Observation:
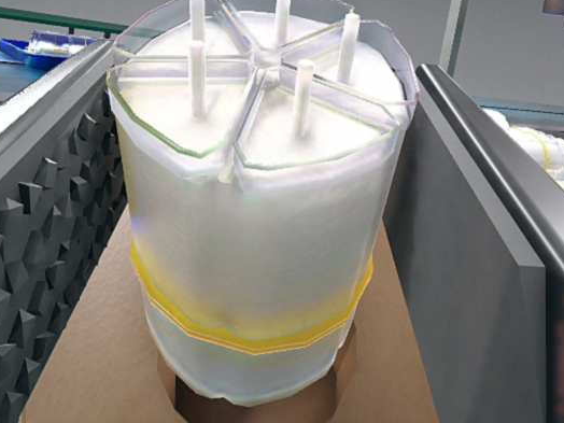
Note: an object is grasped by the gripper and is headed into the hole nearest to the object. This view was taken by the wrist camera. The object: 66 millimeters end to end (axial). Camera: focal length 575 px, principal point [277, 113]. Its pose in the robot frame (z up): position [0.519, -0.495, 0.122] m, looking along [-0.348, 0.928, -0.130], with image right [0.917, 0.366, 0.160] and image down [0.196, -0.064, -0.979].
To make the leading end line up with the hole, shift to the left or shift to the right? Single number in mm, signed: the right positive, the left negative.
+1.7
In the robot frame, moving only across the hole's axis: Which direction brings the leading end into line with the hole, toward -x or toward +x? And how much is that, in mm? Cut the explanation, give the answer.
+x, 1.7 mm
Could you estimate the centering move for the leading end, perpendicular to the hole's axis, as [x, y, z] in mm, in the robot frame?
[1.7, 0.5, 0.0]
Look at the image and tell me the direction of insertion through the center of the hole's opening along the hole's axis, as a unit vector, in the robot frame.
[-0.18, 0.66, -0.73]
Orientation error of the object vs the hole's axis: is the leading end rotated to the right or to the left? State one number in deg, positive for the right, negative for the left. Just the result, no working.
-1.6
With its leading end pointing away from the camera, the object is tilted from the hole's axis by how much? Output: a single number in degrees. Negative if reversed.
-11.1
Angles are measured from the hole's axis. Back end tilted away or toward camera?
away
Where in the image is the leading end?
[249, 308]
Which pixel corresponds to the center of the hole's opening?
[257, 336]
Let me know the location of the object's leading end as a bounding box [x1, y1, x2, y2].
[150, 232, 345, 410]
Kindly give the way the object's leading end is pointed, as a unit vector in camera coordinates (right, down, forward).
[-0.07, 0.77, 0.64]
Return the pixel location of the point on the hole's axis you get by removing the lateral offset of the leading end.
[258, 310]
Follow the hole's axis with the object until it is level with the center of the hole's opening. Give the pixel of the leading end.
[249, 335]
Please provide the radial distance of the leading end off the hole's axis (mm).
1.7 mm
